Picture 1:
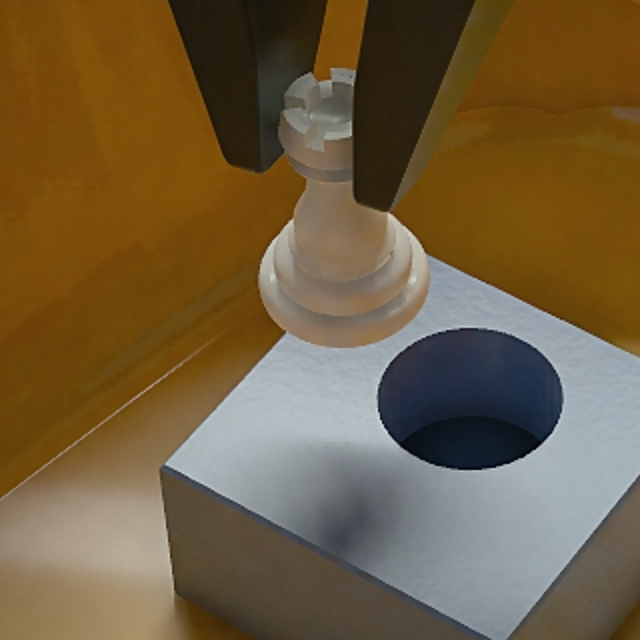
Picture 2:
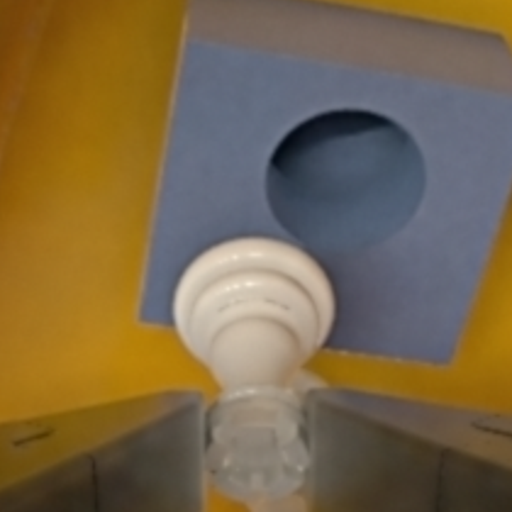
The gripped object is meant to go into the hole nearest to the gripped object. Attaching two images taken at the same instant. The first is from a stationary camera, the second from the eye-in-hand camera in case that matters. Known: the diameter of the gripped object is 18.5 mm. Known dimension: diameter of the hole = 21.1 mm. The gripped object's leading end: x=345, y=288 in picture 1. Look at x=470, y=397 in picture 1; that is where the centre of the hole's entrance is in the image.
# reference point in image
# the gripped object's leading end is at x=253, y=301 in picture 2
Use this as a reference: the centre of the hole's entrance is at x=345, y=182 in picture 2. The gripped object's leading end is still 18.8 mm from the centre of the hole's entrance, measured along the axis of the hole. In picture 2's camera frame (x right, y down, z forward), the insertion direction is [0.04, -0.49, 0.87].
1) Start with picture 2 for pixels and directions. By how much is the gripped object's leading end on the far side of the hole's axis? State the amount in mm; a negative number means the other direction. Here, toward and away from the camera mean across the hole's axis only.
4.1

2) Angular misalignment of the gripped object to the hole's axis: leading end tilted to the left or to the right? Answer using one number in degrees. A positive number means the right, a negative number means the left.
0

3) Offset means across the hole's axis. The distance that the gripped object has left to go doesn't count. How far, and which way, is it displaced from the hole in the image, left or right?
12.8 mm left

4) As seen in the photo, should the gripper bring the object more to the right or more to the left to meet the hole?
It should bring it more to the right.
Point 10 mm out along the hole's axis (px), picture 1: x=469, y=339
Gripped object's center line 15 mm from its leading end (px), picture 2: x=255, y=381
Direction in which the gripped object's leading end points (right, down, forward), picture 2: [0.05, -0.49, 0.87]
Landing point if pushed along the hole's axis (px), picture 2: x=251, y=219
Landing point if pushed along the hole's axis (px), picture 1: x=351, y=400
